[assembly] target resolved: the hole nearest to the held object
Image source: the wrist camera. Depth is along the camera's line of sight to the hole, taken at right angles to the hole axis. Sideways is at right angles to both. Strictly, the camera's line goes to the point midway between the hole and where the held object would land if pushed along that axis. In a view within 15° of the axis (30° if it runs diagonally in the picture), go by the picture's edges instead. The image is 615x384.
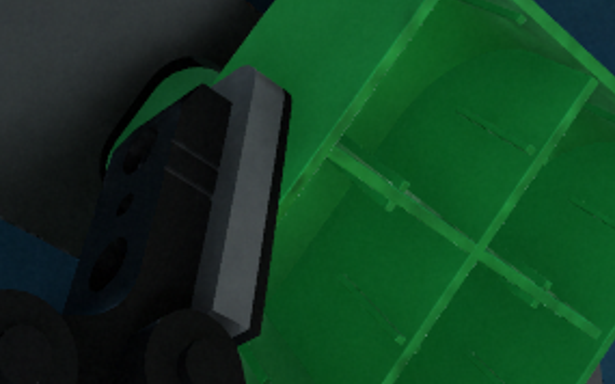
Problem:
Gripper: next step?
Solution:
Swing the held object's tail end 7° up in the image and 7° away from the camera, pivoting on its leading end. Then guide it straight in.
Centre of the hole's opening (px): (249, 185)
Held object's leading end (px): (262, 194)
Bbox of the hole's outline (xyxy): [99, 56, 371, 299]
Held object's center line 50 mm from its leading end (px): (382, 322)
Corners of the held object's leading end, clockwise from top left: (184, 48), (411, 204), (330, 320), (85, 181)
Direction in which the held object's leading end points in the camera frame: [-0.46, -0.21, 0.86]
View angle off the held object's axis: 30°
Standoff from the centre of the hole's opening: 0.0052 m
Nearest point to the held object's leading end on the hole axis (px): (262, 194)
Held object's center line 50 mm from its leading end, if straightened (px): (430, 305)
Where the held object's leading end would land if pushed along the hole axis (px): (249, 185)
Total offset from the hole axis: 0.0001 m
